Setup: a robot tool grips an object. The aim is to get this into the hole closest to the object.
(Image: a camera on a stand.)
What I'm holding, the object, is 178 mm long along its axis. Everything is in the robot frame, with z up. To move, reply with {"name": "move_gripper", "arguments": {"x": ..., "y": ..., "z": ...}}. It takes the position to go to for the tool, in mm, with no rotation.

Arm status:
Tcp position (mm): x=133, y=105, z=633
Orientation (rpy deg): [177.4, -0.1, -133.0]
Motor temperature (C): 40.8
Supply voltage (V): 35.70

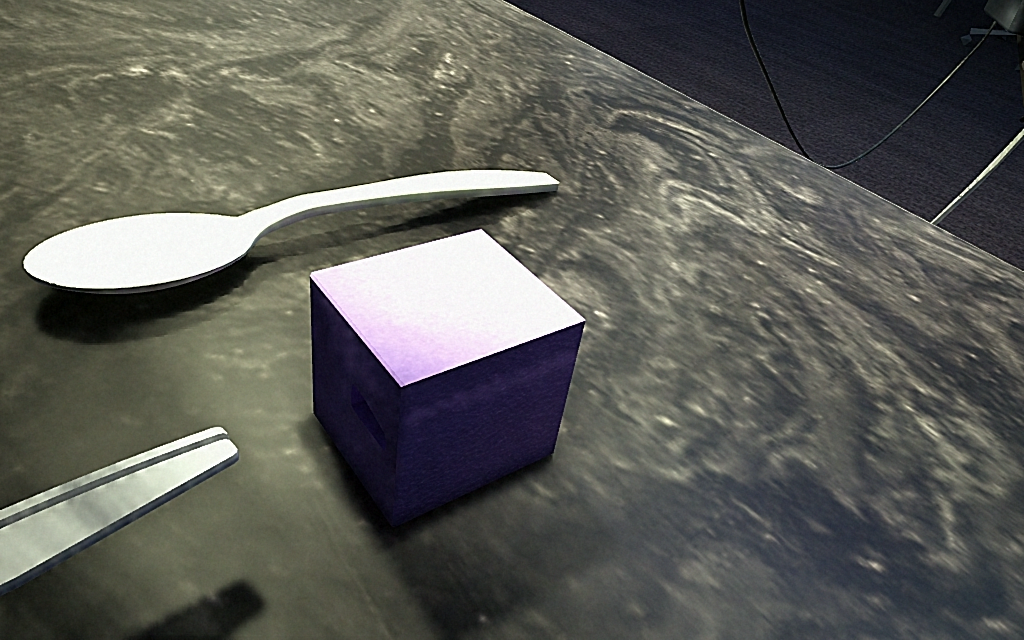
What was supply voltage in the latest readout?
35.70 V

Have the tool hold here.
{"name": "move_gripper", "arguments": {"x": 133, "y": 105, "z": 633}}
